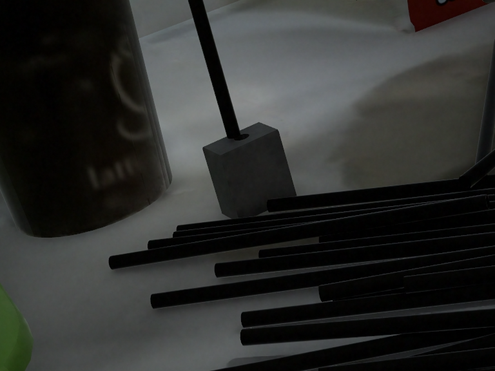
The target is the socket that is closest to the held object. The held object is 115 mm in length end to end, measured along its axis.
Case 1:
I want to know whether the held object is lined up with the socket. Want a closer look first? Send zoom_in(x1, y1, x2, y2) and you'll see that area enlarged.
zoom_in(160, 40, 290, 170)
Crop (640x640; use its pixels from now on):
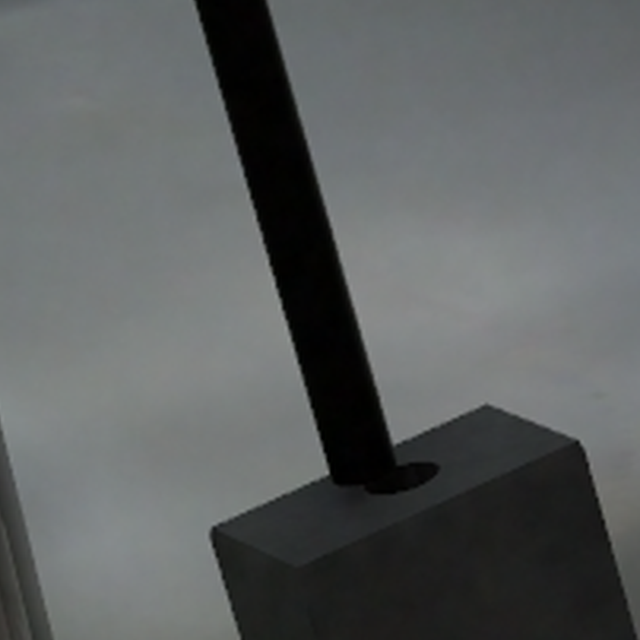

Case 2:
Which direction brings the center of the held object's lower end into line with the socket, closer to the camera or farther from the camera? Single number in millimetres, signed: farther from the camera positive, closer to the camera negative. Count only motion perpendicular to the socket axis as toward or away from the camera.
-1.6
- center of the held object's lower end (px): x=364, y=471
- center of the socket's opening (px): x=401, y=478
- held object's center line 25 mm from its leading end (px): x=259, y=100
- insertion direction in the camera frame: [0.26, 0.89, 0.37]
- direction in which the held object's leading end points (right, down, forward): [0.25, 0.89, 0.38]
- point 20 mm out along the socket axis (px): x=315, y=181
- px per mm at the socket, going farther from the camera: 5.5
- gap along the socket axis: 0.5 mm
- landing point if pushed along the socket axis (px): x=367, y=479
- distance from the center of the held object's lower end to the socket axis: 2.6 mm
